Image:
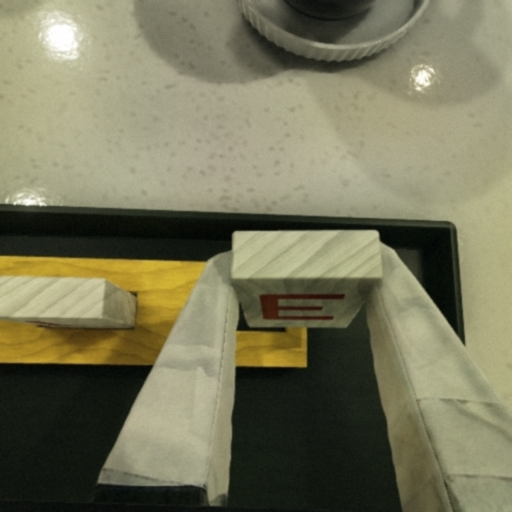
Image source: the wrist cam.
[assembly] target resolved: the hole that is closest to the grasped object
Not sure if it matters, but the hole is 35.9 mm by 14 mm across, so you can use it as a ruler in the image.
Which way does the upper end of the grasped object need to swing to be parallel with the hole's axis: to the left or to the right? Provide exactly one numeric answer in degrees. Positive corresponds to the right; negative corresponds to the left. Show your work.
Leading end at (297, 310)
50 mm back along its center line: (304, 262)
If it were straight, that would be at (330, 292)
The difference has a component of 24.8 px to the left
At about 4.16 px/mm, that's 24.8 / 4.16 = 6.0 mm
Its upper end leans asin(6.0 / 50) = 7° that way, so its leading end points to the right
Answer: 7
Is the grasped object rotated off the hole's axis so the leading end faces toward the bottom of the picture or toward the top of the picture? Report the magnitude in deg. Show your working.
Leading end at (297, 310)
50 mm back along its center line: (304, 262)
If it were straight, that would be at (330, 292)
The difference has a component of 30.6 px toward the top of the picture
At about 4.16 px/mm, that's 30.6 / 4.16 = 7.4 mm
Its upper end leans asin(7.4 / 50) = 9° that way, so its leading end points toward the bottom of the picture
Answer: Down, 9°
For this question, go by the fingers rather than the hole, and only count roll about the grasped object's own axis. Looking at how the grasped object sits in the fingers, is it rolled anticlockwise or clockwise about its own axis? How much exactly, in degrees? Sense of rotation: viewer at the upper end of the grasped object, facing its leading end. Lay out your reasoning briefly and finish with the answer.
Across its leading end, its midline runs from (248, 310) to (347, 310)
Square in the fingers, that would run from (248, 310) to (347, 310)
So it's rolled about 0°
Answer: 0°
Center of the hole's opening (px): (240, 313)
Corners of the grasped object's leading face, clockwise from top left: (248, 293), (346, 293), (348, 328), (247, 327)
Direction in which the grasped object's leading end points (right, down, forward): [0.05, 0.35, 0.94]
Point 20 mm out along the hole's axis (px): (242, 308)
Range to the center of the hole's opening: 17.4 cm
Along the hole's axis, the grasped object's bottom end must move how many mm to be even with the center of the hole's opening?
Hard to tell when looking along the axis: about 8 to 27 mm. A side view would settle it.
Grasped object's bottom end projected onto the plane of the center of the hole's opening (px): (289, 315)
